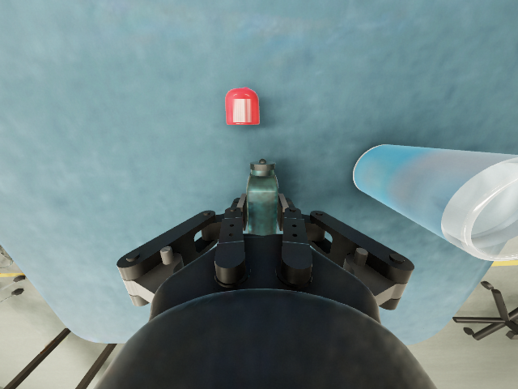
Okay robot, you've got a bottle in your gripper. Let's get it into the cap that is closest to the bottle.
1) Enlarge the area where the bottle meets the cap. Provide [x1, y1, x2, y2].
[180, 90, 350, 260]
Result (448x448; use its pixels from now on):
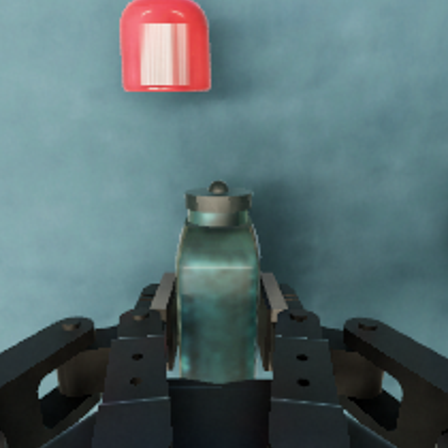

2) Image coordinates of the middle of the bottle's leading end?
[218, 180]

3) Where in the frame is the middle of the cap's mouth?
[167, 91]

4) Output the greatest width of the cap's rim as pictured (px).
74

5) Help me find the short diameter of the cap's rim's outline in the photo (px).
1

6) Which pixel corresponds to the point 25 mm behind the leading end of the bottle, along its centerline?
[218, 250]

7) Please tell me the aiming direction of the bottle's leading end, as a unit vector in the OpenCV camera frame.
[0.00, -0.94, -0.34]

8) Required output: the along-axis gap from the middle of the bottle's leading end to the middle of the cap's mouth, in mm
27.7

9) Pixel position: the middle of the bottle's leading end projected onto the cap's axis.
[172, 176]

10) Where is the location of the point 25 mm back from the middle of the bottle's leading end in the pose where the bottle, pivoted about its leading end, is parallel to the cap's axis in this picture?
[219, 248]

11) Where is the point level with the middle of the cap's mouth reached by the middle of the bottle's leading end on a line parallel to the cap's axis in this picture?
[218, 90]

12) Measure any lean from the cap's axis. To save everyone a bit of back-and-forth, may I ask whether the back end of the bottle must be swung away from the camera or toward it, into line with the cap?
Away

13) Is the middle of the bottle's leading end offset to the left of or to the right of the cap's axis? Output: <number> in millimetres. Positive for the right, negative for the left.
+16.1

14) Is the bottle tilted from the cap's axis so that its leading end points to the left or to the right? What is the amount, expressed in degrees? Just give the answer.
1° right
